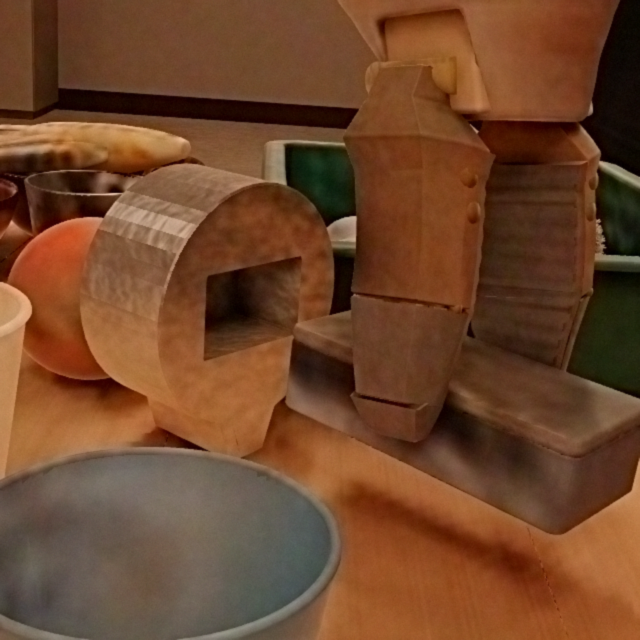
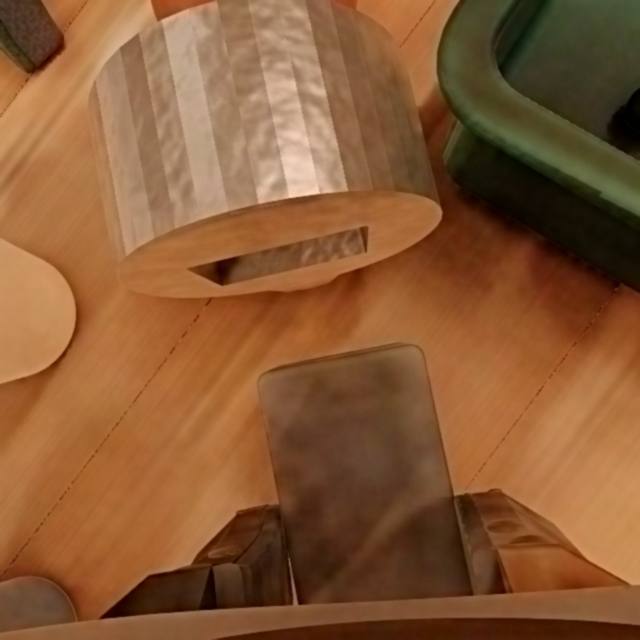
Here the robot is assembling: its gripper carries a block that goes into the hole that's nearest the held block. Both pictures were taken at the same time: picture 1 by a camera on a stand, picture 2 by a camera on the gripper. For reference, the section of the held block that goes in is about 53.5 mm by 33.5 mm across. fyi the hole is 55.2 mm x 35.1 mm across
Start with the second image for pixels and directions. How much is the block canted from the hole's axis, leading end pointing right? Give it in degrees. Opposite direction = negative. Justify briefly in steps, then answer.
Leading end at (338,355)
50 mm back along its center line: (366,499)
If it were straight, that would be at (369,500)
The difference has a component of 2.3 px left
At about 2.94 px/mm, that's 2.3 / 2.94 = 0.8 mm
Its back end leans asin(0.8 / 50) = 1° that way, so its leading end points right
Final answer: 1

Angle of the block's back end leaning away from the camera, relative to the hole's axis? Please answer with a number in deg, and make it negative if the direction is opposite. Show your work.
If it were straight, the block would be seen about 90° from end-on
It's seen about 93° from end-on
Its back end leans 93 - 90 = 3° away from the camera, so its leading end points toward the camera
Final answer: 3

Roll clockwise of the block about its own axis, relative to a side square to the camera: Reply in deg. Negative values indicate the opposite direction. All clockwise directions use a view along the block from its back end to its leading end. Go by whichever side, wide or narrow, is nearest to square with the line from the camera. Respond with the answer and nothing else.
-2

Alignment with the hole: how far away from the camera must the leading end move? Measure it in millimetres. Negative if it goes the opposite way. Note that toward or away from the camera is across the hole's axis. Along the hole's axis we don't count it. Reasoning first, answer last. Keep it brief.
The second image: leading end at (338,355), hole at (285,259)
The first image: leading end at (331,351), hole at (254,306)
Let g be the gap along the axis, d the offset away from the second image's camera, and s the offset to the right in the second image
s ≈ 10.7 mm
In the second image it looks 35.8 mm out along the axis: 0.97 g + 0.24 d - 0.01 s = 35.8
In the first image it looks 7.0 mm across the axis (down is positive): 0.95 d - 0.31 s = 7.0
Solving: g = 34.3 mm, d = 10.9 mm
Final answer: -10.9
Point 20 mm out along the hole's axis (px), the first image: (290,318)
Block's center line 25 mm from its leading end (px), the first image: (379,371)
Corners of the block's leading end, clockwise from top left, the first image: (291,322), (376,302), (366,376), (282,403)
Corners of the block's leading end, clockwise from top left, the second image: (256,373), (274,365), (405,340), (419,342)
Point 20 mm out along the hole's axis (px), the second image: (297,319)
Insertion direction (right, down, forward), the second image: [-0.21, -0.97, 0.09]
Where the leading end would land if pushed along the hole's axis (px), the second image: (317,260)
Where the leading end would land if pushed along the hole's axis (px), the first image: (269,329)

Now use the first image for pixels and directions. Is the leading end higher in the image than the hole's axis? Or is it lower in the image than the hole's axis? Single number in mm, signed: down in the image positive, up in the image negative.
6.8
